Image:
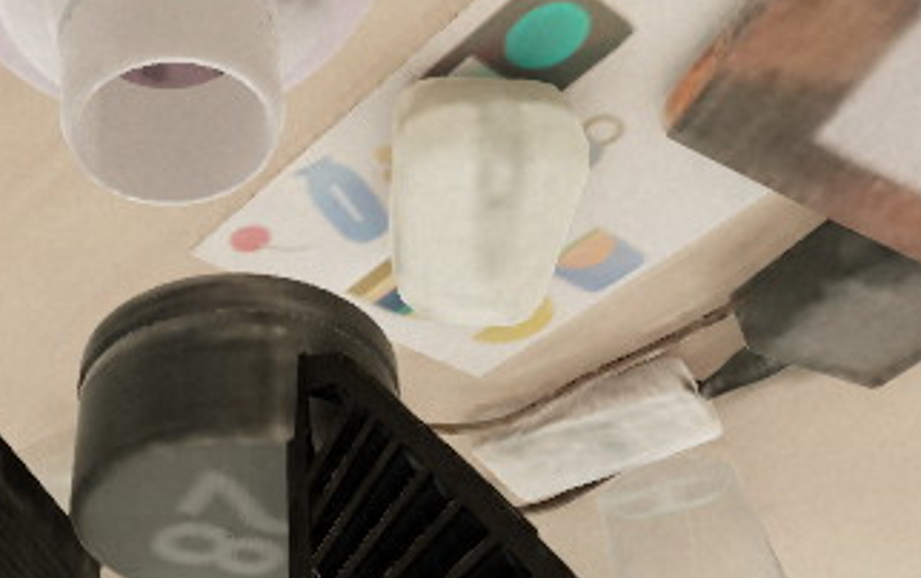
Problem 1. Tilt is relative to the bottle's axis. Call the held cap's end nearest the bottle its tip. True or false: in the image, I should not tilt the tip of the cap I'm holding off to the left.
False

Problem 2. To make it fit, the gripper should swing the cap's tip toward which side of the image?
Left

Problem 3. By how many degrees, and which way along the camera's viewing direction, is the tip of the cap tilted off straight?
3.7° away from the camera

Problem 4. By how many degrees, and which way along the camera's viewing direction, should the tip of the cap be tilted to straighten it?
3.7° toward the camera

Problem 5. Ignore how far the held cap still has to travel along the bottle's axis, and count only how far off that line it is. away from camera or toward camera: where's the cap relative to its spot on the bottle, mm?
away from camera, 2 mm

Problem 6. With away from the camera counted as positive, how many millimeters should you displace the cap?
-2 mm

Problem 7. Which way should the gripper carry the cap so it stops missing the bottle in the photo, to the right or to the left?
It should carry it to the left.

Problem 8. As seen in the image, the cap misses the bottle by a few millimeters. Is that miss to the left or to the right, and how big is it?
To the right, 5 mm

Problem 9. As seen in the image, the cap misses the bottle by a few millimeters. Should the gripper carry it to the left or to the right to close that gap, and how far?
To the left, 5 mm
